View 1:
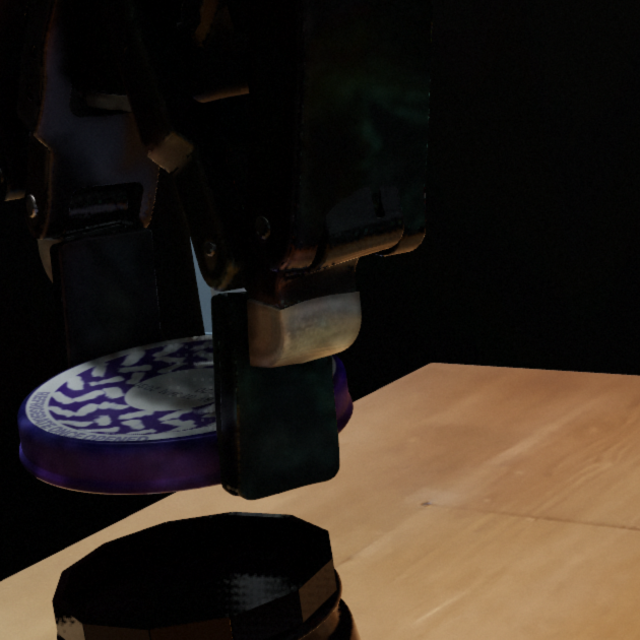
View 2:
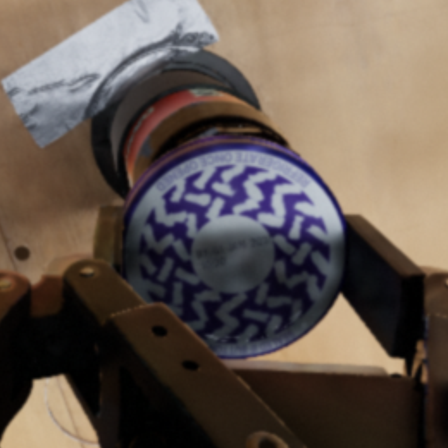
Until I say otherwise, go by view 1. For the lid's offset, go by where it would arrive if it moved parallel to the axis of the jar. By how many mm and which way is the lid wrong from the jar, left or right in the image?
3 mm right

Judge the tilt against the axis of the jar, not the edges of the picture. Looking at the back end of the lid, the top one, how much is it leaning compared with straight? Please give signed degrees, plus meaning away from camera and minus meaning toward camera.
-3.6°

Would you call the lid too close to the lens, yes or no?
Yes
